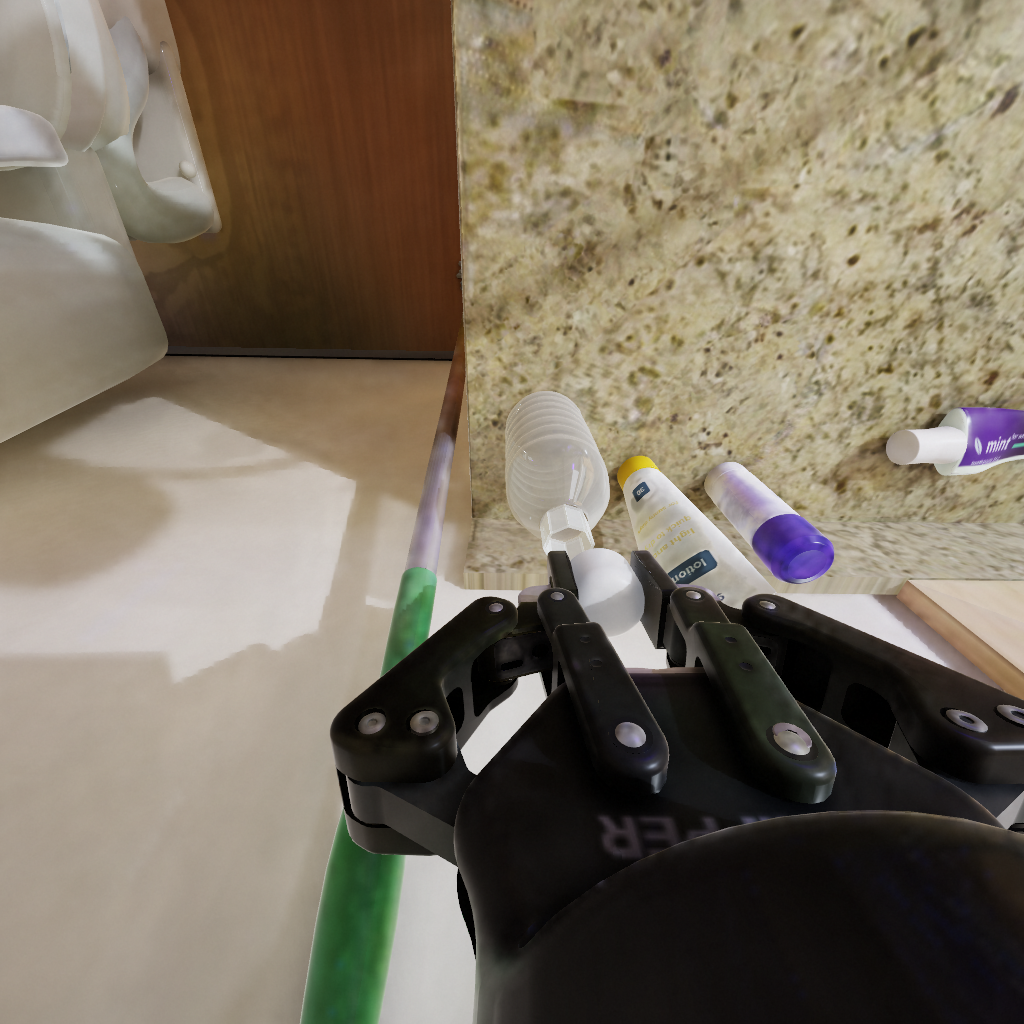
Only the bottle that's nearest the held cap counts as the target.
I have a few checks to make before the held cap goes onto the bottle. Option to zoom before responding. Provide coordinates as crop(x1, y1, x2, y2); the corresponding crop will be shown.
crop(520, 490, 680, 650)
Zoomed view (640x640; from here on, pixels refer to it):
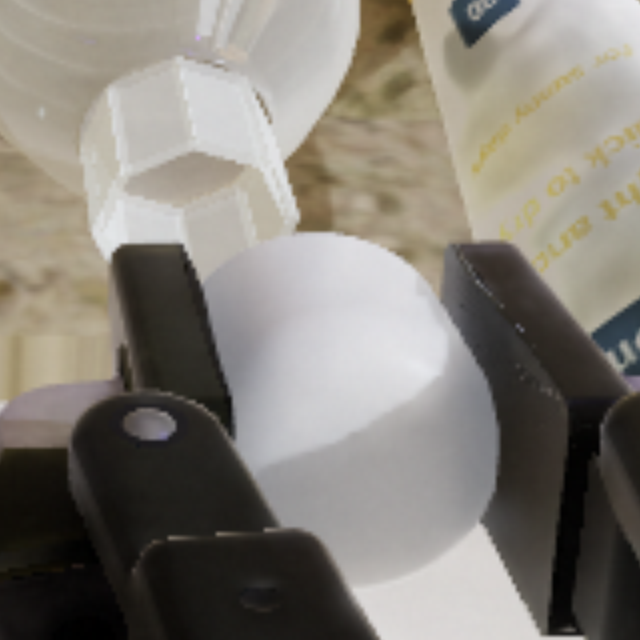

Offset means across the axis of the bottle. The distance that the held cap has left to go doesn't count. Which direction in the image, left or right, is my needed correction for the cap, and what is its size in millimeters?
Left, 8 mm
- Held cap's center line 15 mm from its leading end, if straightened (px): (338, 468)
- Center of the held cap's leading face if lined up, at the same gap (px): (221, 358)
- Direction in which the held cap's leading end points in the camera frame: [0.01, -0.26, 0.97]
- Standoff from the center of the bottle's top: 23 mm
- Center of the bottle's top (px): (194, 226)
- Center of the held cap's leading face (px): (309, 363)
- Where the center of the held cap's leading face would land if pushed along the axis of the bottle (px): (273, 231)

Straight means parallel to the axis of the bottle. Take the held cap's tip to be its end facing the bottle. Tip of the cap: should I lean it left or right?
Right.

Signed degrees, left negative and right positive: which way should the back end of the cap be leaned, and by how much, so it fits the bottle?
-3°
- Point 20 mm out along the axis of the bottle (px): (217, 339)

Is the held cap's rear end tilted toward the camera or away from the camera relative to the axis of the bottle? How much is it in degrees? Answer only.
15° toward

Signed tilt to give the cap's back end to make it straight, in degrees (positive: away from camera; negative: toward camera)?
+15°

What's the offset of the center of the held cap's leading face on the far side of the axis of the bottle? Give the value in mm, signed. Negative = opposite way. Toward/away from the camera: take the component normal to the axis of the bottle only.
3

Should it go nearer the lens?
Yes
